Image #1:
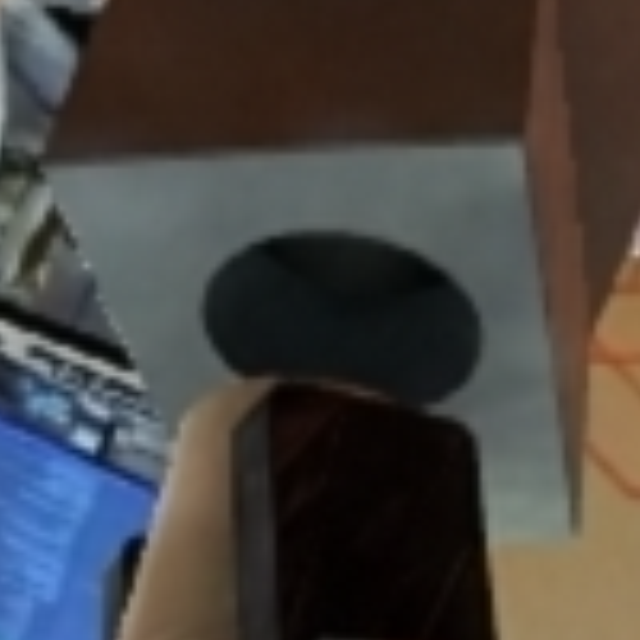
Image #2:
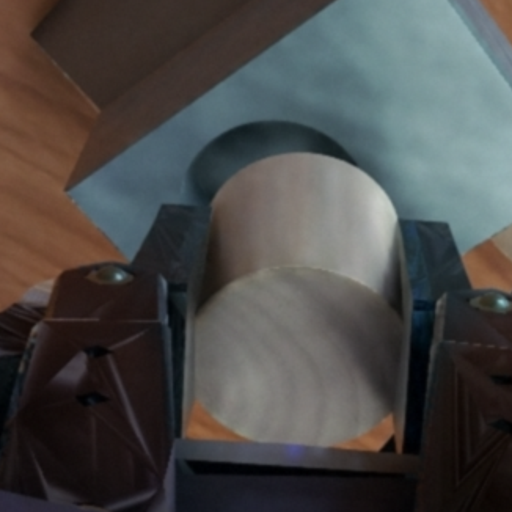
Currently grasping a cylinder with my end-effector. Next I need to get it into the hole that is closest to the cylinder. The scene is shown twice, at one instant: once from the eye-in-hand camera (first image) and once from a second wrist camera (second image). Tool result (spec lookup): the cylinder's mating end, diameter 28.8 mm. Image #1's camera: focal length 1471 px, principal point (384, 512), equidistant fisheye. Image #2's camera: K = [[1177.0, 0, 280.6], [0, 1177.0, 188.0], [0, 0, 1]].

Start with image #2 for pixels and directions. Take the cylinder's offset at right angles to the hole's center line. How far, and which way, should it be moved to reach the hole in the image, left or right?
4.6 mm left

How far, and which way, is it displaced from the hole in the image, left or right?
4.6 mm right

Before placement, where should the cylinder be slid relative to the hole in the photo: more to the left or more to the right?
It should be slid more to the left.

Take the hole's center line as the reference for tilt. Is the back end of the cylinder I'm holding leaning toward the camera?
No.

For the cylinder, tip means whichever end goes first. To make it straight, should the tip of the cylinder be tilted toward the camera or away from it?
The tip should be tilted 2.8° away from the camera.

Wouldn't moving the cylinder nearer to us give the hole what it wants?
No

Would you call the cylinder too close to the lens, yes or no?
Yes

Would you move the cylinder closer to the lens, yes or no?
No
